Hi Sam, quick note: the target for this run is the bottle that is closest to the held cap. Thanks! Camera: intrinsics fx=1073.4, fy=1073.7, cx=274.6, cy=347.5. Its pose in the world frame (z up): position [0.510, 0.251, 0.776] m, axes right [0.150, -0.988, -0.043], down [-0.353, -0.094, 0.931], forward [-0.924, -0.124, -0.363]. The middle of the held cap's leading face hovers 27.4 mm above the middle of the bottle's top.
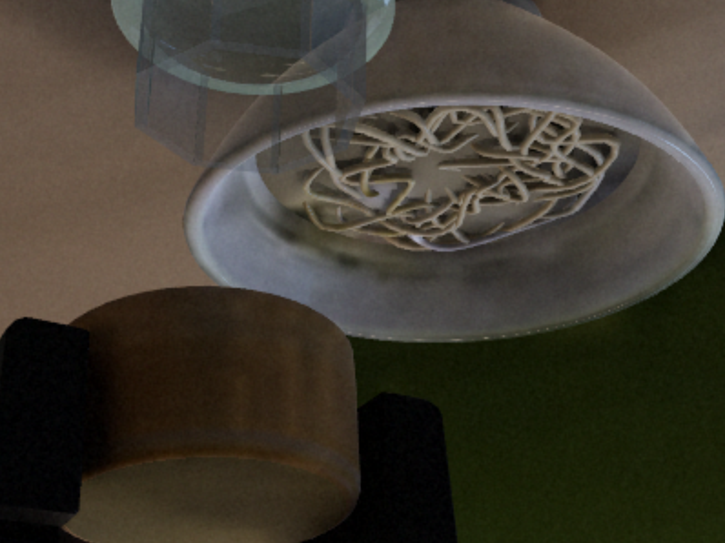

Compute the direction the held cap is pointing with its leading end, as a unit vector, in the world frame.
[-0.14, 0.07, -0.99]

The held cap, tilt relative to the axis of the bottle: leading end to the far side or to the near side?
far side

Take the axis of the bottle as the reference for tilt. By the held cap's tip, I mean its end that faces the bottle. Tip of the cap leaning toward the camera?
No

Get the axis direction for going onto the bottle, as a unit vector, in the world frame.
[0.00, 0.00, -1.00]

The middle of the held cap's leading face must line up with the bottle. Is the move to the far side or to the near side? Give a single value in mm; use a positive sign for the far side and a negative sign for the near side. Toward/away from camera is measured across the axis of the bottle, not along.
-5.1

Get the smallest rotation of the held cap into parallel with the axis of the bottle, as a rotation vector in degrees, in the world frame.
[-4, -8, 0]

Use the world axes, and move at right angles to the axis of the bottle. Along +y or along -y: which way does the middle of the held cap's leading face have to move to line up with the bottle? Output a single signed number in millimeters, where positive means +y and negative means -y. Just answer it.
-2.6

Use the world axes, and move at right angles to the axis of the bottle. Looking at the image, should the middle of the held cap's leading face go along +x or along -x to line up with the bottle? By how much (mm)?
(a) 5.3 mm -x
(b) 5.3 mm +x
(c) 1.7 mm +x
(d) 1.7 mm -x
b

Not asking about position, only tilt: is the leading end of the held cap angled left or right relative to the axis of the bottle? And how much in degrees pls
left, 5°

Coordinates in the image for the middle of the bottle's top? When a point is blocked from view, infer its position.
[246, 114]

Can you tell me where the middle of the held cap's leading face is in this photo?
[201, 364]

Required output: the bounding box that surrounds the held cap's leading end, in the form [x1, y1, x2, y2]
[46, 283, 353, 427]

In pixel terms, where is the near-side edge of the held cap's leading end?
[203, 282]

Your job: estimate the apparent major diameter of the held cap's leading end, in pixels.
307 px

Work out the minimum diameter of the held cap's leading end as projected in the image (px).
144 px

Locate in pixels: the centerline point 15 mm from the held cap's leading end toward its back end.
[203, 500]

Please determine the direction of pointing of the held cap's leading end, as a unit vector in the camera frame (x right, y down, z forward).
[-0.05, -0.88, 0.48]

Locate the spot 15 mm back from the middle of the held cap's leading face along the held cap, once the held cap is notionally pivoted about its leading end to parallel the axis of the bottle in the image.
[191, 506]

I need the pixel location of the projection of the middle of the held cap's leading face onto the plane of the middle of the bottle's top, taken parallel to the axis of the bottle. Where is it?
[217, 137]
